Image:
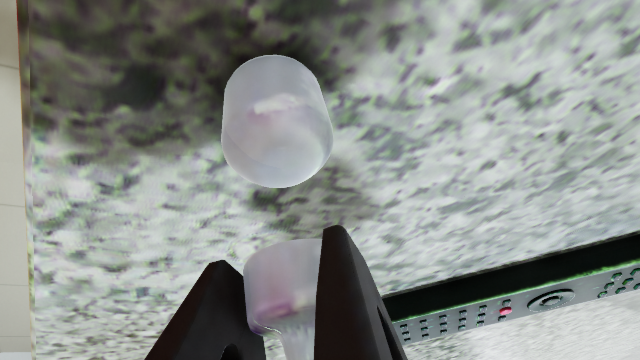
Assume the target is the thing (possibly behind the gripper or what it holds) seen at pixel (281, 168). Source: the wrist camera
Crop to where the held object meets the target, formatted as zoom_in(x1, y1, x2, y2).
zoom_in(130, 10, 480, 360)
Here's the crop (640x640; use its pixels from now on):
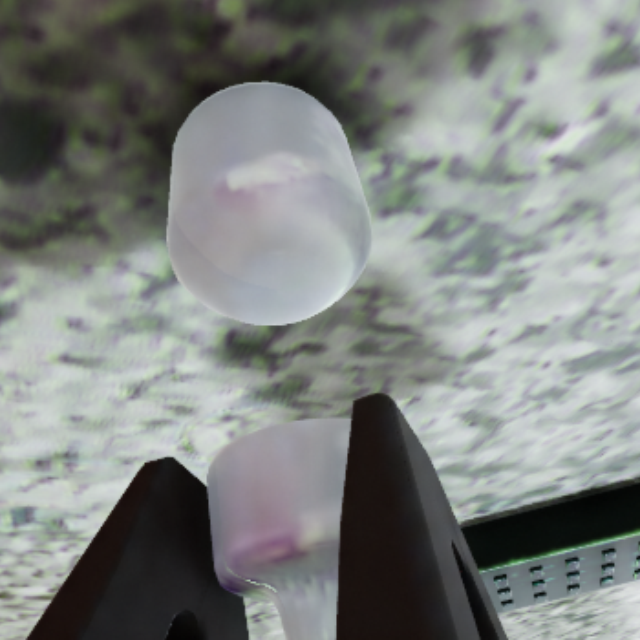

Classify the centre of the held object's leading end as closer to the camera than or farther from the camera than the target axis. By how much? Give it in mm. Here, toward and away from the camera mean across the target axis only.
0.7 mm farther

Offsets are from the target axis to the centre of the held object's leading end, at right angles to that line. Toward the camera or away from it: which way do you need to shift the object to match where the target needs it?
Toward

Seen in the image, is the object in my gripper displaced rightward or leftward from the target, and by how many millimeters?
Rightward, 1.0 mm

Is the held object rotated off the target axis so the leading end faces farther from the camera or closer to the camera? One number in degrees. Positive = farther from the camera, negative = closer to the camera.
-7

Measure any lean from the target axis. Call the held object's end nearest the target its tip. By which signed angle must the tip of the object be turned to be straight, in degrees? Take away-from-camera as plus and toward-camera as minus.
+7°
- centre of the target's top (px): (277, 290)
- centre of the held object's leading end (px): (306, 457)
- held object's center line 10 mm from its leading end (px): (316, 543)
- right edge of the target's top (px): (339, 283)
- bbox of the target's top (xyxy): [214, 246, 338, 329]
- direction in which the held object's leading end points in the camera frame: [-0.15, -0.83, 0.54]
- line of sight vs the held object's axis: 68°
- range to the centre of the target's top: 10.2 cm
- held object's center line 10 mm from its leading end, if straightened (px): (316, 539)
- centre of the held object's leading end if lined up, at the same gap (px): (296, 455)
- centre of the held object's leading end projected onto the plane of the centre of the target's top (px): (285, 293)
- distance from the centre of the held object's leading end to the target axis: 1.3 mm
